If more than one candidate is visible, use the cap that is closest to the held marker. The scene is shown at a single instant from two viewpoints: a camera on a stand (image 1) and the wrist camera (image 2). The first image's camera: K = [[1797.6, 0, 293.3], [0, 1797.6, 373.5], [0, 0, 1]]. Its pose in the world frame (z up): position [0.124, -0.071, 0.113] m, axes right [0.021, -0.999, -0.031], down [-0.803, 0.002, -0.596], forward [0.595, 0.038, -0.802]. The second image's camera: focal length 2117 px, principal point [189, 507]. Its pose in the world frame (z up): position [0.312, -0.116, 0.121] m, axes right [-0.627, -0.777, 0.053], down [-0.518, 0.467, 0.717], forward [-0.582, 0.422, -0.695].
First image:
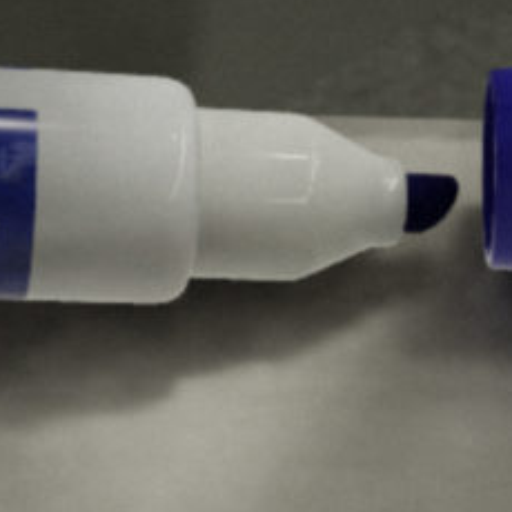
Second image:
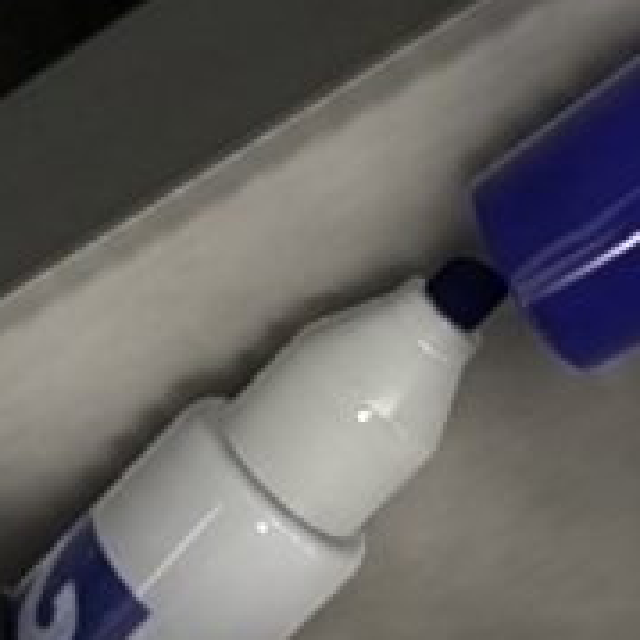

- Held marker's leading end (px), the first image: [455, 194]
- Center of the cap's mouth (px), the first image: [488, 169]
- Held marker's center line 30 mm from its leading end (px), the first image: [77, 176]
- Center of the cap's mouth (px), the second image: [533, 275]
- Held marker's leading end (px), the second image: [496, 267]
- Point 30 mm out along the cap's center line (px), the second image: [193, 481]
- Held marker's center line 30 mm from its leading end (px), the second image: [213, 554]
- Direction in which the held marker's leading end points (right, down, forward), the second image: [0.66, -0.68, -0.33]
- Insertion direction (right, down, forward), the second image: [0.78, -0.47, -0.42]
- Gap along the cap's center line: 2.5 mm
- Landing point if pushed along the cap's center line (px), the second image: [526, 248]
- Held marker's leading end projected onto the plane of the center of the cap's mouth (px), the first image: [486, 194]
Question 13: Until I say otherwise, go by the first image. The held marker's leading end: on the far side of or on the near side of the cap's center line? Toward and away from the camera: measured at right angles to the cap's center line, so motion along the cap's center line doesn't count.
Far side
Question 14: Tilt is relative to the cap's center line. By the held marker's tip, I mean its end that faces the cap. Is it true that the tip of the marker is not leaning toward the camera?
Yes
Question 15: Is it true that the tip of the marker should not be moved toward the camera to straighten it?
No
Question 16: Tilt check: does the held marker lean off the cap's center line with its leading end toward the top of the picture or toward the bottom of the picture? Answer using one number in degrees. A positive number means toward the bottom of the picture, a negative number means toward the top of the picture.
3
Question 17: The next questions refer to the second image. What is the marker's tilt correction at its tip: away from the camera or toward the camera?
The tip needs 5° toward the camera.
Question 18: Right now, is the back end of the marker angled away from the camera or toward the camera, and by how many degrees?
Toward the camera, 5 degrees
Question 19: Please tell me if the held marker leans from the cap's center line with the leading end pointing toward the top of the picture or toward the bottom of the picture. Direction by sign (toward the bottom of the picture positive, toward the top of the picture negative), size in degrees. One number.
-14
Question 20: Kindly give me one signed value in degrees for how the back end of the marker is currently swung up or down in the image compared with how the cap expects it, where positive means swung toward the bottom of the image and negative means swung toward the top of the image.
+14°
